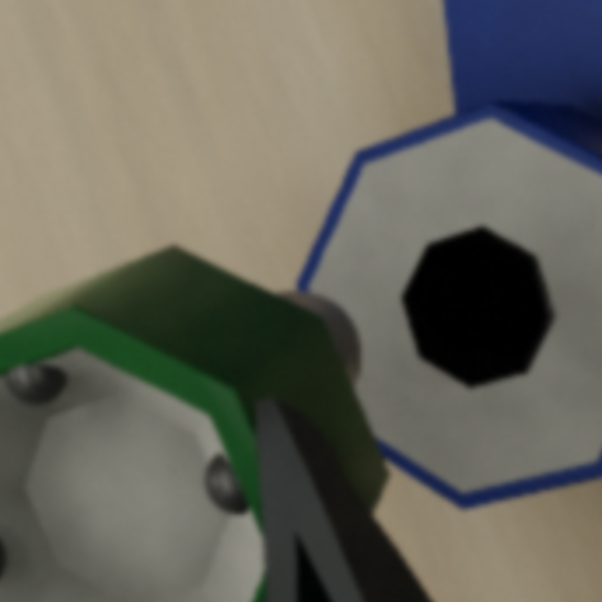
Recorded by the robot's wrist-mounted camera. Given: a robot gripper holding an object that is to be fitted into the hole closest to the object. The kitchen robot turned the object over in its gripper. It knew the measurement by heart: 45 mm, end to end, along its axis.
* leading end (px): (309, 343)
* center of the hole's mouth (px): (476, 307)
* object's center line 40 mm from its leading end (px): (119, 506)
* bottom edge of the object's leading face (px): (325, 398)
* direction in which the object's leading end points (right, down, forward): [0.46, -0.24, 0.85]
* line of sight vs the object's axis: 26°
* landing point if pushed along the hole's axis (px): (393, 328)
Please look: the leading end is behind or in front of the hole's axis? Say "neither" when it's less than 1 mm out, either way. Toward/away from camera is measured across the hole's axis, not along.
behind
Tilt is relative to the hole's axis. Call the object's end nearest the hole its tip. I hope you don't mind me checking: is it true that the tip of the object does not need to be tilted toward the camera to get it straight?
No
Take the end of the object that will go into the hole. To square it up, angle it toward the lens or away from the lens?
Toward the lens
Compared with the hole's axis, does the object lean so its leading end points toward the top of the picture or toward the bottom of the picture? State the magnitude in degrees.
up, 13°
